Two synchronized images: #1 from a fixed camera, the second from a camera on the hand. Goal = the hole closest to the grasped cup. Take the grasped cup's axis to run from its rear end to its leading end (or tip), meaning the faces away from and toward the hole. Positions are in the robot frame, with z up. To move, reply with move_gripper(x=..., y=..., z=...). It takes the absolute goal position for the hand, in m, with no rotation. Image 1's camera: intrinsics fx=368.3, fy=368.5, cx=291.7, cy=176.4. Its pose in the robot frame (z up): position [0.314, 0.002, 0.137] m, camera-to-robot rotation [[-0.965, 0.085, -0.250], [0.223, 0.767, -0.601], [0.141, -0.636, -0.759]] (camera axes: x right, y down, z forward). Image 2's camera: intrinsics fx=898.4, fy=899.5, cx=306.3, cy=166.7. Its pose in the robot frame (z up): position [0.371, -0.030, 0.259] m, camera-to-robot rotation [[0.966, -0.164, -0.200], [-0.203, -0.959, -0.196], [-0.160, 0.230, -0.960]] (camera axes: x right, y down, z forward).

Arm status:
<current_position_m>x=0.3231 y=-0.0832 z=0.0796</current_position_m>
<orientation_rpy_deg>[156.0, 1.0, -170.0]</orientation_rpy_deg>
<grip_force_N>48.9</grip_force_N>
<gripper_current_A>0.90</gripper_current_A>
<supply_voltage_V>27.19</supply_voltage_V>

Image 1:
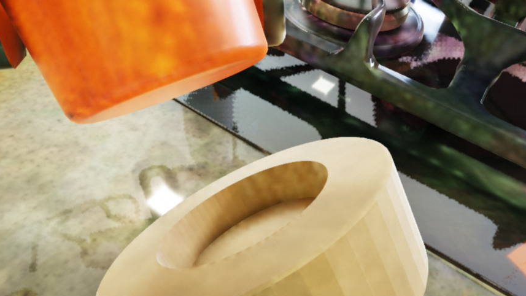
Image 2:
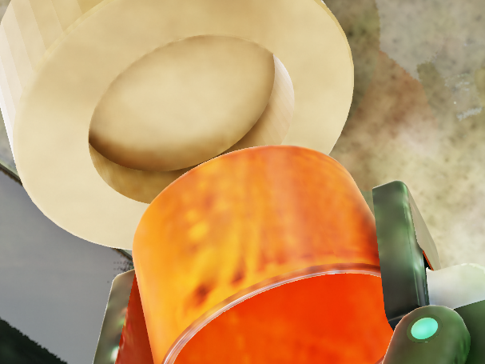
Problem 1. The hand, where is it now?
x=0.3231 y=-0.0832 z=0.0796
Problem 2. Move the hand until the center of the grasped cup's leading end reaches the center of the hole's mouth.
move_gripper(x=0.3086, y=-0.0639, z=0.0539)
